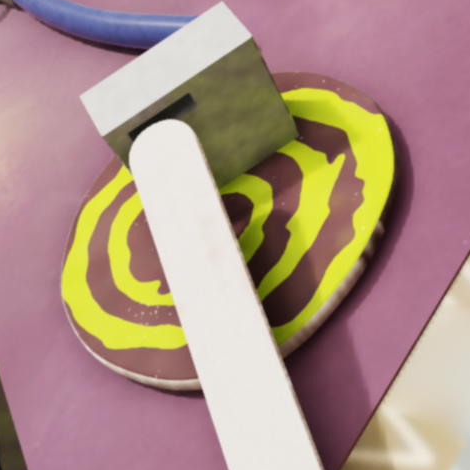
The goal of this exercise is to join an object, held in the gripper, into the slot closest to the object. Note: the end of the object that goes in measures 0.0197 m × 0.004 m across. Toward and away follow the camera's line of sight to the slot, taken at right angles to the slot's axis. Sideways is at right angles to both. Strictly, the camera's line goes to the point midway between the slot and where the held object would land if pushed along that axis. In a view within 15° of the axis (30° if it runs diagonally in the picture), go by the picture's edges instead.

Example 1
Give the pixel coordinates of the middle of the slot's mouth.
(162, 120)
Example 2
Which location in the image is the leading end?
(155, 128)
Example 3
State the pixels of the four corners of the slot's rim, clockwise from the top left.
(125, 134), (190, 91), (198, 106), (135, 147)
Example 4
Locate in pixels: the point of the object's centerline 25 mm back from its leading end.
(180, 198)
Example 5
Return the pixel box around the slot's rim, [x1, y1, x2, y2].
[125, 91, 198, 147]
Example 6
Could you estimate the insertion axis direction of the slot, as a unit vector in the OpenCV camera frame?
[-0.45, -0.68, 0.58]
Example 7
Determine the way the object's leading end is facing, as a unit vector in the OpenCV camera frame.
[-0.34, -0.84, 0.42]
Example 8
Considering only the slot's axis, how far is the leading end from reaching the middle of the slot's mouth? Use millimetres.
4.2 mm
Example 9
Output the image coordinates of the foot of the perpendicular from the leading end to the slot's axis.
(167, 128)
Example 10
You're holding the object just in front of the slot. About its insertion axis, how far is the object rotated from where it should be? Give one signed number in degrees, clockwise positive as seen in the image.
-2°
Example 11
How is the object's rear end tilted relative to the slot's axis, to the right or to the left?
left
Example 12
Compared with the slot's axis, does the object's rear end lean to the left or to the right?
left
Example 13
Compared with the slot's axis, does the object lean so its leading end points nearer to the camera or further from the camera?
nearer
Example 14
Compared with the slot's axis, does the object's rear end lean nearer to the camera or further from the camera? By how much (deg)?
11° further
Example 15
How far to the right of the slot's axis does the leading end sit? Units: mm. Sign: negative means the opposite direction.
-2.8
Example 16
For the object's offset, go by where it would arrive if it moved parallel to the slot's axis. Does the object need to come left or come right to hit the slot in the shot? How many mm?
Right, 2.8 mm
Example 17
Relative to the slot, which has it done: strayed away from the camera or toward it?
toward
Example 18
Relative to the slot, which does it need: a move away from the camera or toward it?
away
